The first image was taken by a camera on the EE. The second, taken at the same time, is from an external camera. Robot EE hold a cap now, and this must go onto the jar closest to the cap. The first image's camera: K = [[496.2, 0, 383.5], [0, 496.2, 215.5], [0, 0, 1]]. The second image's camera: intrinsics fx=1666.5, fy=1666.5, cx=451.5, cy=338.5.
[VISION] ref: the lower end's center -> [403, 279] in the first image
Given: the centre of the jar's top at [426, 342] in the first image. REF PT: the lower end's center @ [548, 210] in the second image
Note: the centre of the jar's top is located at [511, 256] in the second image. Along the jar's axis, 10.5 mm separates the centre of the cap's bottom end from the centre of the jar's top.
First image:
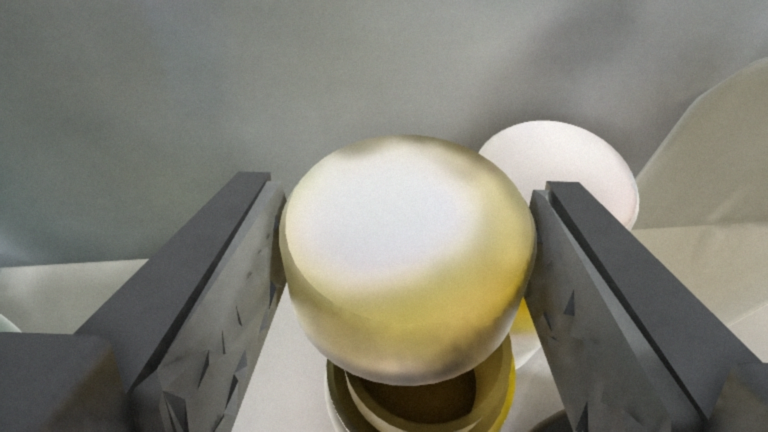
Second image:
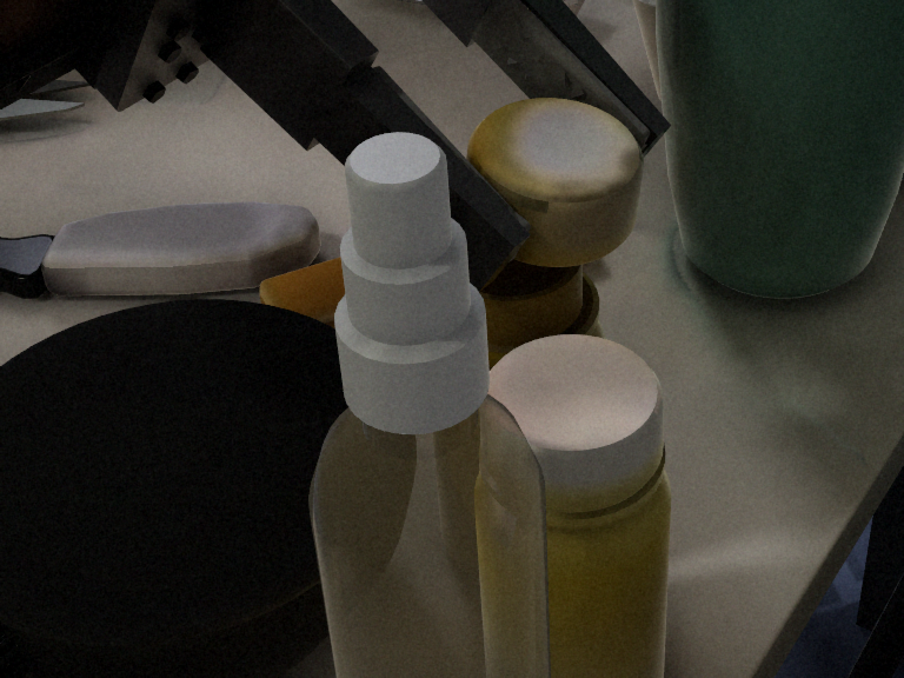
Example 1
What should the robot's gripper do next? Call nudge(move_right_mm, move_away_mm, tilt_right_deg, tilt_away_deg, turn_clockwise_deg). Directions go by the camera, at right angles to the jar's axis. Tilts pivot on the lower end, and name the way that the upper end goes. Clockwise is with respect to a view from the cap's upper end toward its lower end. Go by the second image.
nudge(-7.0, 0.3, -7, 5, 0)
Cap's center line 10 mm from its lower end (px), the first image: [406, 236]
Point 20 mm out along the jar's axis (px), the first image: [441, 291]
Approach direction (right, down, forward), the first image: [-0.01, 0.53, 0.85]
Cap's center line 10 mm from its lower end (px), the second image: [554, 167]
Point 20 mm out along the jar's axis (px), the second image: [507, 167]
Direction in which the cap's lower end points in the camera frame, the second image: [-0.06, 0.70, 0.71]
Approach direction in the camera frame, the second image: [0.06, 0.76, 0.65]
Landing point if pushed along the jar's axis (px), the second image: [549, 256]
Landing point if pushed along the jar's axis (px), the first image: [400, 307]
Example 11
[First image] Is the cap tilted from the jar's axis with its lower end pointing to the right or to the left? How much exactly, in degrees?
Right, 2 degrees
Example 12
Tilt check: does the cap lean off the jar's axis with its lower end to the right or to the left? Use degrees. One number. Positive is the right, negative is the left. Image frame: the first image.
2
